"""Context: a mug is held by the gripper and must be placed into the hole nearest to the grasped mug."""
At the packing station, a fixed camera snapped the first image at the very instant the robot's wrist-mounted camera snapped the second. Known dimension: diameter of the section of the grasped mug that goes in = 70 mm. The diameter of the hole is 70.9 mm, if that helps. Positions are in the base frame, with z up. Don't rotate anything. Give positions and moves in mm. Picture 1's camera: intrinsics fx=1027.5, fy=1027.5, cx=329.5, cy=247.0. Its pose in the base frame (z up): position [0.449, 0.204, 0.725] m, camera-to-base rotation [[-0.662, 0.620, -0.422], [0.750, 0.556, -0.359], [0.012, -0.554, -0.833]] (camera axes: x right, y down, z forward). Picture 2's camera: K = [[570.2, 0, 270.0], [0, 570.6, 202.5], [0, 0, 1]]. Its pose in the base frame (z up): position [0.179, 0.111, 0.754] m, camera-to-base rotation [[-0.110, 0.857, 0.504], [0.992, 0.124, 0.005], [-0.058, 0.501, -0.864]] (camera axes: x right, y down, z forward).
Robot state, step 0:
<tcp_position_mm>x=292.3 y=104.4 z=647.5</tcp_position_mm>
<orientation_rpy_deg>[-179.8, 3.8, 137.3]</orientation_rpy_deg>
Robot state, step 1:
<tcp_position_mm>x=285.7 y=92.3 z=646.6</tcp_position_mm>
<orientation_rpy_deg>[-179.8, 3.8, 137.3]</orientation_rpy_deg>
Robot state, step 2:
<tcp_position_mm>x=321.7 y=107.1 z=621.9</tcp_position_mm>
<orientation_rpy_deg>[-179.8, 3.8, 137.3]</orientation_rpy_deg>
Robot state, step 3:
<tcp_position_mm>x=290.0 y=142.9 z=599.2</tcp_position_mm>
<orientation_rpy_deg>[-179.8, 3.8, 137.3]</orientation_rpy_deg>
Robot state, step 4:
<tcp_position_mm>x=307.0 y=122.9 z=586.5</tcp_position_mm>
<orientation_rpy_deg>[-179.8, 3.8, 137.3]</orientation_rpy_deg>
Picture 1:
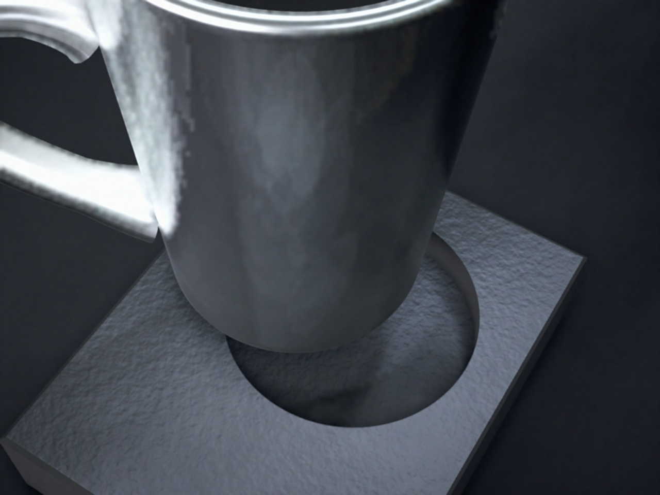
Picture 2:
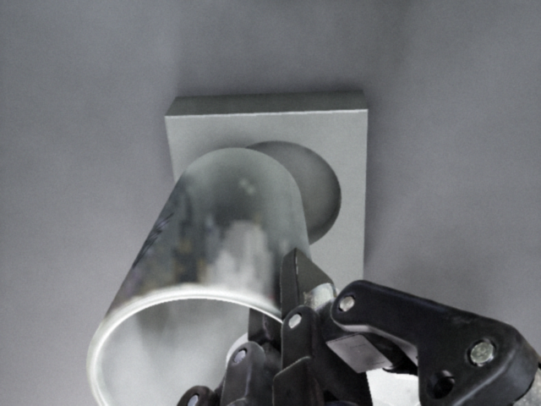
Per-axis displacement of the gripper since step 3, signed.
x=17.0 y=-20.0 z=-12.7

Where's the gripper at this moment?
x=307.0 y=122.9 z=586.5

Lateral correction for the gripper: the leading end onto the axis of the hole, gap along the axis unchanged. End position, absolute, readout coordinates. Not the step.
x=307.3 y=143.5 z=586.5

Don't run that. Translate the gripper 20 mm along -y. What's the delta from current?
x=0.0 y=-20.0 z=0.0
